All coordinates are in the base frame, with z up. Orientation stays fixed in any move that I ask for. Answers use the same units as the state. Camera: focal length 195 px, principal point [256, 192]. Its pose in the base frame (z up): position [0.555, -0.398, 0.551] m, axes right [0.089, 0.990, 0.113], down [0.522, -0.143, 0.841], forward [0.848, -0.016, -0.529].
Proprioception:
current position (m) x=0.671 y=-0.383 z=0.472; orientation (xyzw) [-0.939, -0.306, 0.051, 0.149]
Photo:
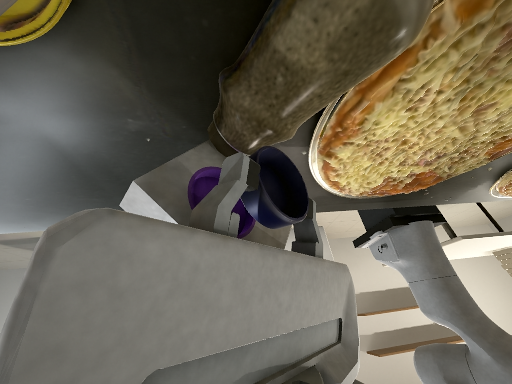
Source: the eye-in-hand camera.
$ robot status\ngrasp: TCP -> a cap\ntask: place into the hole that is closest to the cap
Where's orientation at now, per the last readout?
[-0.939, -0.306, 0.051, 0.149]

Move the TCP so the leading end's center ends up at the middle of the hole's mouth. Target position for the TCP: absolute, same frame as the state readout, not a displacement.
x=0.685 y=-0.415 z=0.466
